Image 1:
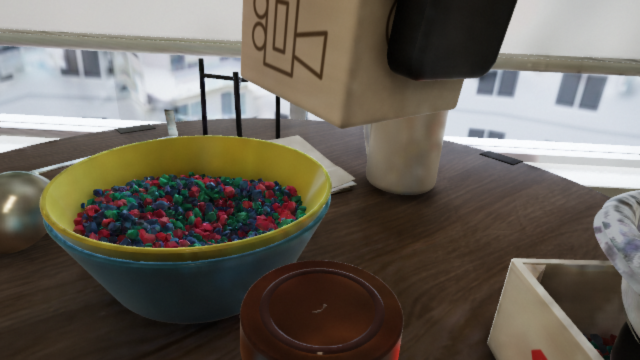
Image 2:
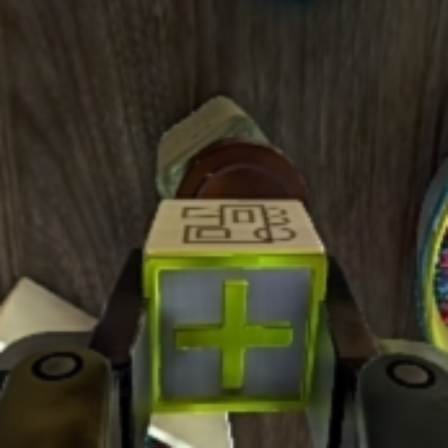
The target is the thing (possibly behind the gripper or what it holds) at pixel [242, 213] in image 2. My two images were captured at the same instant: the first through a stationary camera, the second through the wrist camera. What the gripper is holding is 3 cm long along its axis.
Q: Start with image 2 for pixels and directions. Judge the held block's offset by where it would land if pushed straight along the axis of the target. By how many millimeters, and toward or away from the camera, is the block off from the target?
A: 10.8 mm toward the camera.

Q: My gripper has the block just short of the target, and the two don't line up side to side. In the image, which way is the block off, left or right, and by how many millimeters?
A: Left, 7.5 mm

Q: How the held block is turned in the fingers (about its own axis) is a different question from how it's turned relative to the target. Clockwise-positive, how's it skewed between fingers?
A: -2°

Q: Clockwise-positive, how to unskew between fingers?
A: +2°

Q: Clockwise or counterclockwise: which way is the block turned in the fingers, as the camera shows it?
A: counterclockwise

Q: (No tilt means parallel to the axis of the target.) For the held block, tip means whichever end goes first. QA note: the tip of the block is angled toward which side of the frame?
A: Right

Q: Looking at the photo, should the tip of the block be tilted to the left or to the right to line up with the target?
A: To the left.
